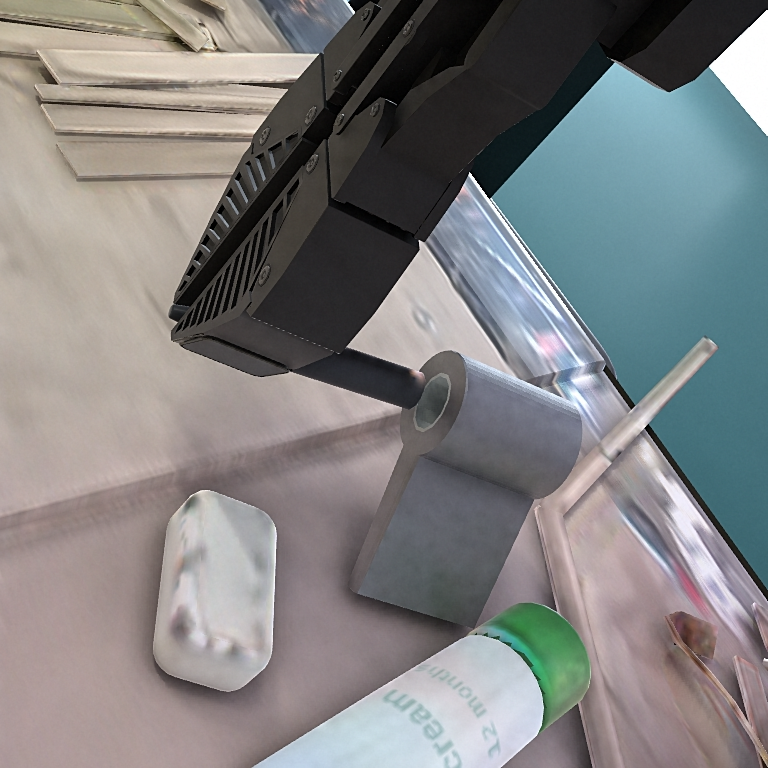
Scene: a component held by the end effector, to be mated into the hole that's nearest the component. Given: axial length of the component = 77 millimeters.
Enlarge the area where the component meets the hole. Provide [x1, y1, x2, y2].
[290, 280, 510, 500]
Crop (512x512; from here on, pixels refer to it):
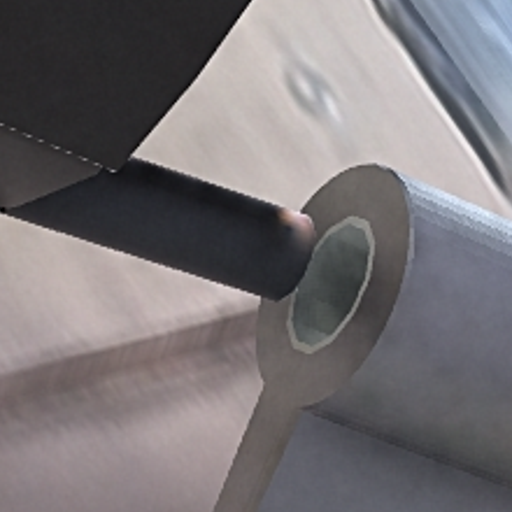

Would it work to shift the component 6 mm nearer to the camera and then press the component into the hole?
No. Swing the component's rear end 4° toward the top of the picture and 4° nearer to the camera, pivoting on its leading end. Then make that move, and guide it straight in.
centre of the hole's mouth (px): (330, 284)
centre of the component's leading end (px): (298, 260)
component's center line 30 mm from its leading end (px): (85, 190)
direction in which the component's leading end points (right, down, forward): [0.87, 0.28, 0.40]
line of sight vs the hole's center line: 60°
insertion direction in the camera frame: [0.82, 0.33, 0.47]
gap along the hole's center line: 2 mm
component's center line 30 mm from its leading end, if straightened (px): (96, 178)
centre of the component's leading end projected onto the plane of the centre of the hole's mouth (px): (312, 266)
